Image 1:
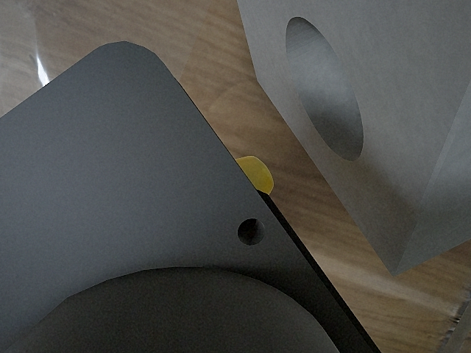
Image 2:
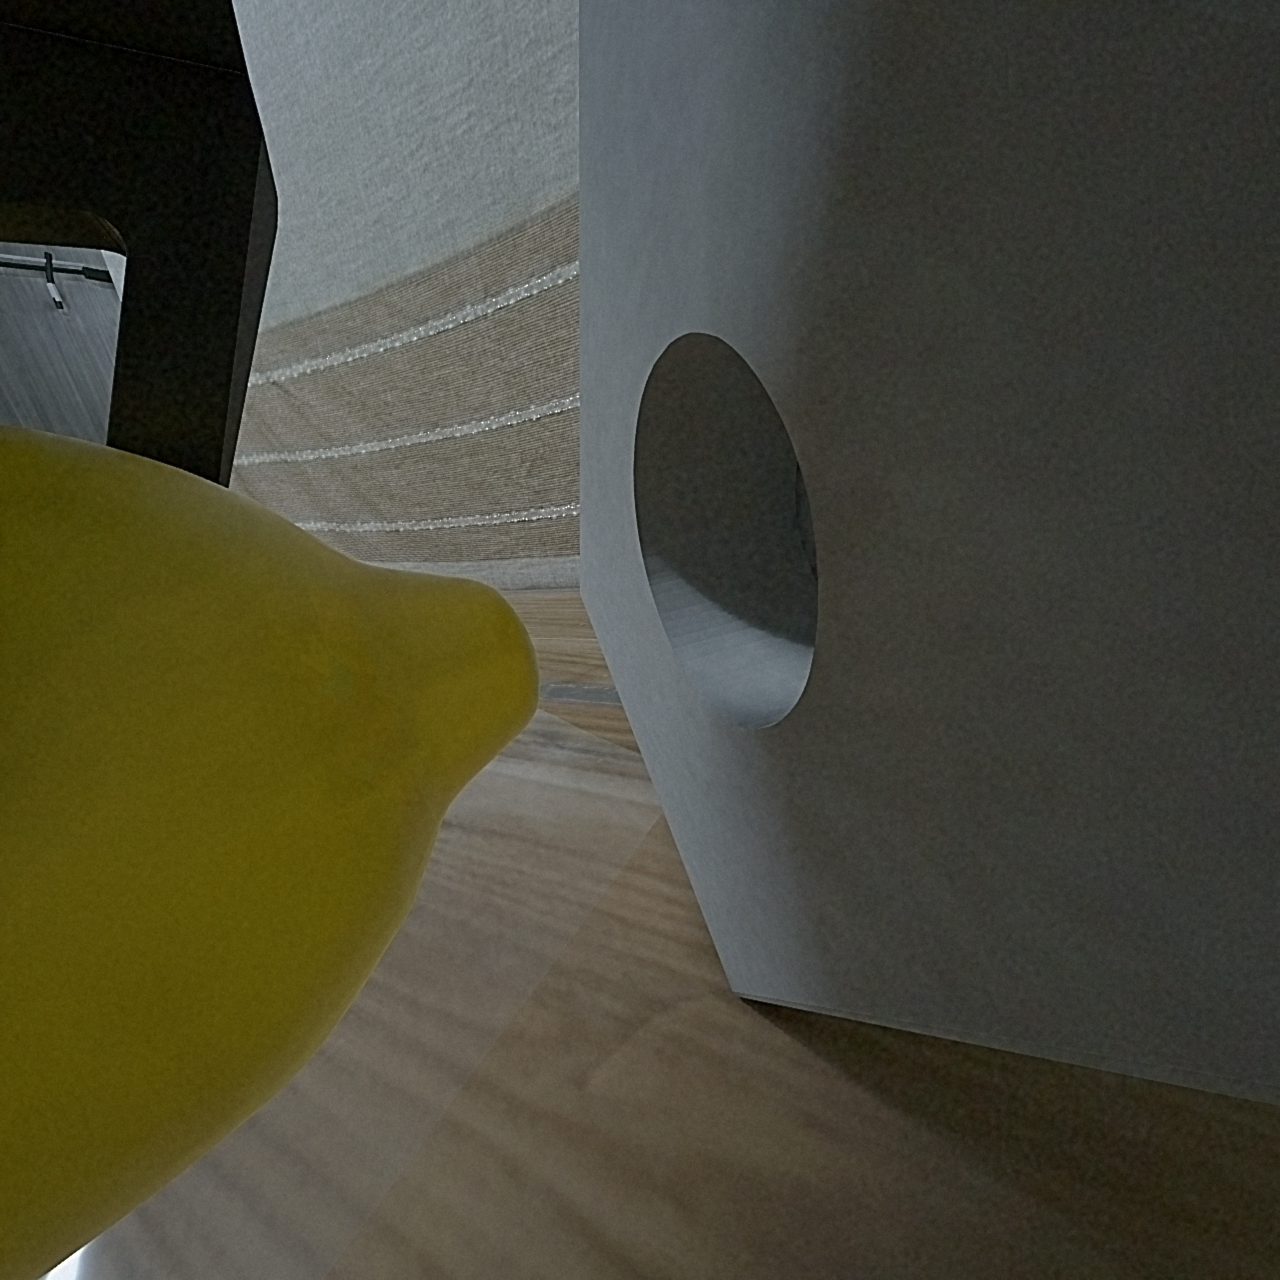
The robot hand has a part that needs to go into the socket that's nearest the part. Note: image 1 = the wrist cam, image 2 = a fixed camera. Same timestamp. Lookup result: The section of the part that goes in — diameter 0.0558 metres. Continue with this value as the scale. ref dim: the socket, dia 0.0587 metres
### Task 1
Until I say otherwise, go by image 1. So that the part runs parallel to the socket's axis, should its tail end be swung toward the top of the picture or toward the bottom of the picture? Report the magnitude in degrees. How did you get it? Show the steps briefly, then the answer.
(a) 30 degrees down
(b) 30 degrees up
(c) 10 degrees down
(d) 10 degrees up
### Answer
Leading end at [267, 167]
10 mm back along its center line: [247, 181]
If it were straight, that would be at [245, 178]
The difference has a component of 4.2 px toward the bottom of the picture
At about 2.45 px/mm, that's 4.2 / 2.45 = 1.7 mm
Its tail end leans asin(1.7 / 10) = 10° that way, so its leading end points toward the top of the picture
So: d
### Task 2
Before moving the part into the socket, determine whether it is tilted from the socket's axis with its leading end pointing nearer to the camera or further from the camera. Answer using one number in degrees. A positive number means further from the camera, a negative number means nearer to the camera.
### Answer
-4
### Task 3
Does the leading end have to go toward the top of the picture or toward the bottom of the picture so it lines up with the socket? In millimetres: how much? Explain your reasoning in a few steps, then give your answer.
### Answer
Leading end at [267, 167], socket at [320, 93]
Gap along the axis ≈ 30.2 mm
Pushed straight in, it lands at [333, 135]
Its miss has a component of 43.9 px toward the bottom of the picture
Scale that way ≈ 2.52 px/mm
Offset = 43.9 / 2.52 = 17.4 mm
So: up, 17.4 mm
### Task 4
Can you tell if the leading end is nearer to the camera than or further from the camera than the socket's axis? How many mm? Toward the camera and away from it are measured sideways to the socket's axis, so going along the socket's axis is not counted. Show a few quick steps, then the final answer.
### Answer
Image 1: leading end at [267, 167], socket at [320, 93]
Image 2: leading end at [529, 646], socket at [698, 549]
Let g be the gap along the axis, d the offset away from image 1's camera, and s the offset downward in image 1
s ≈ 17.5 mm
In image 1 it looks 30.5 mm out along the axis: 0.95 g + 0.31 d - 0.02 s = 30.5
In image 2 it looks 6.4 mm across the axis (down is positive): 1.0 d - 0.02 s = 6.4
Solving: g = 30.3 mm, d = 6.8 mm
So: further, 6.8 mm
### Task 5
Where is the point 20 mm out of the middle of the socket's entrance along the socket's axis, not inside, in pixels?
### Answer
[273, 115]
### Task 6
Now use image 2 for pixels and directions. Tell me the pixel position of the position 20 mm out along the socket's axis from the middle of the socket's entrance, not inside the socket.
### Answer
[577, 575]
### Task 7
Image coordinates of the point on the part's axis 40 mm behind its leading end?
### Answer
[47, 810]
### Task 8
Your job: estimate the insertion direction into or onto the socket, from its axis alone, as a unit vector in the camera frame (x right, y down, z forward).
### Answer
[0.93, -0.25, 0.27]
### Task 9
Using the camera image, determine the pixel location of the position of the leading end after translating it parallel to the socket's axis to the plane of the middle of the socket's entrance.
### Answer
[764, 586]
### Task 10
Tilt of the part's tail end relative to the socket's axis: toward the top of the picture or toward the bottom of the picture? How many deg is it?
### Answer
down, 4 degrees
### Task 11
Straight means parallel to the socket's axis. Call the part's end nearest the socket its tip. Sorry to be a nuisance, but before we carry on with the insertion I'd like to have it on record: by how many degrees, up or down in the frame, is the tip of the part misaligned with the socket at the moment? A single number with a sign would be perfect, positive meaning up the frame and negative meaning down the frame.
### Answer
+4°
